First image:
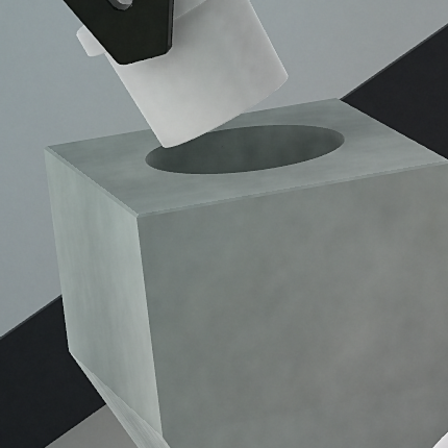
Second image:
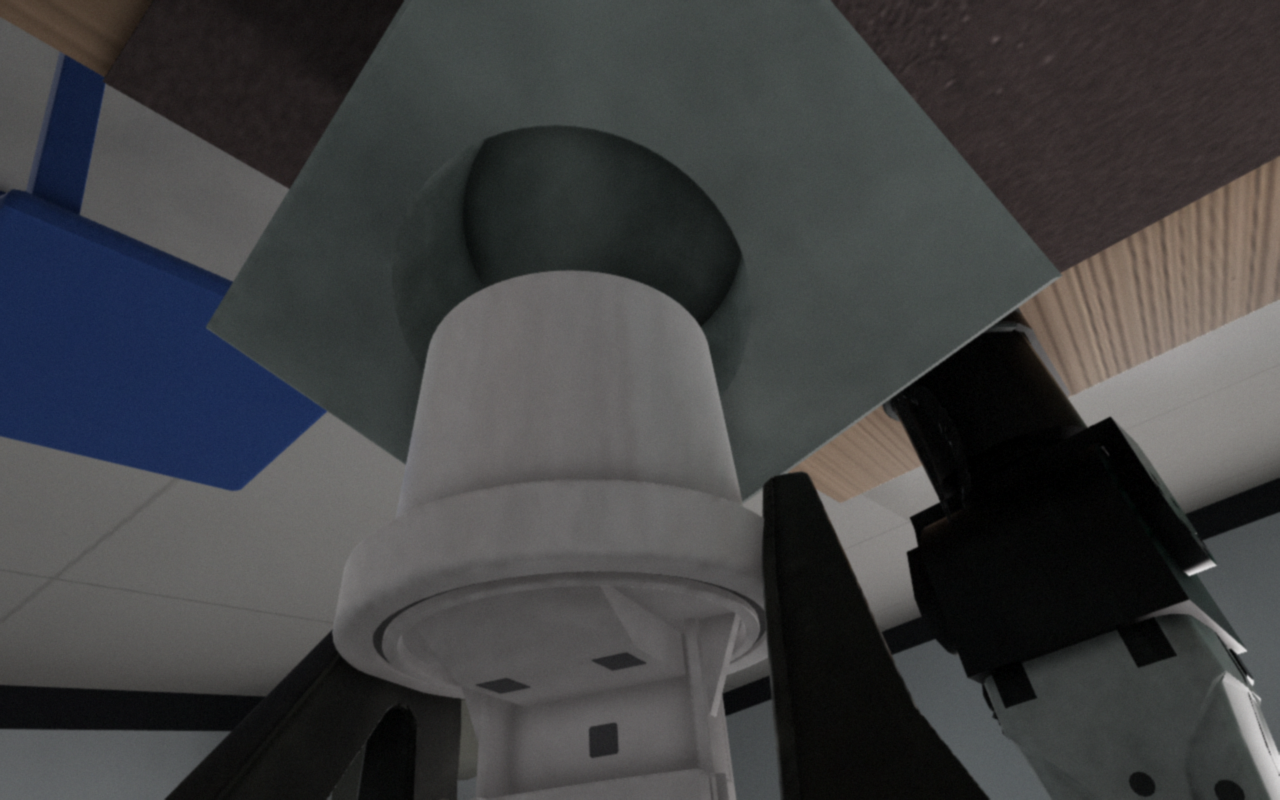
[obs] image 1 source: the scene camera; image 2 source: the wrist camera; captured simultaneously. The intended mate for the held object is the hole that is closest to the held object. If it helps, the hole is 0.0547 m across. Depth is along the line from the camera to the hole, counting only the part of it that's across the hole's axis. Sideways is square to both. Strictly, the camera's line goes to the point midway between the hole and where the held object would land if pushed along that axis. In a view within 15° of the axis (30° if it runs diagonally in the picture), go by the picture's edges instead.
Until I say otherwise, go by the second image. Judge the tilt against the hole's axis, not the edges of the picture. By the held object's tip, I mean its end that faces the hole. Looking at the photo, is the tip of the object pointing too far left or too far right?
It's pointing too far left.
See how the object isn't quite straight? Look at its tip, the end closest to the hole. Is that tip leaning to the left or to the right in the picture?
Left
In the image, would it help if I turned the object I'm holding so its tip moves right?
Yes
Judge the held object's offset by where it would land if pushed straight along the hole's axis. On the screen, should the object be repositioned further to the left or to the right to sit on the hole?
It should be repositioned further to the left.
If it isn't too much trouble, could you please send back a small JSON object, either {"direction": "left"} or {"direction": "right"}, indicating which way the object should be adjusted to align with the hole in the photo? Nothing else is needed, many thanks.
{"direction": "left"}
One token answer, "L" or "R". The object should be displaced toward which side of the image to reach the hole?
L
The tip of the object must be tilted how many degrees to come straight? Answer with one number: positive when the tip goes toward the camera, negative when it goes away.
-17°
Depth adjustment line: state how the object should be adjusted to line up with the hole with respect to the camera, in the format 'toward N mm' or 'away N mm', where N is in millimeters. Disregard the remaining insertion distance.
toward 3 mm
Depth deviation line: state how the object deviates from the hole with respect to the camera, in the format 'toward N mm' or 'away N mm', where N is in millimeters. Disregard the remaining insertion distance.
away 3 mm
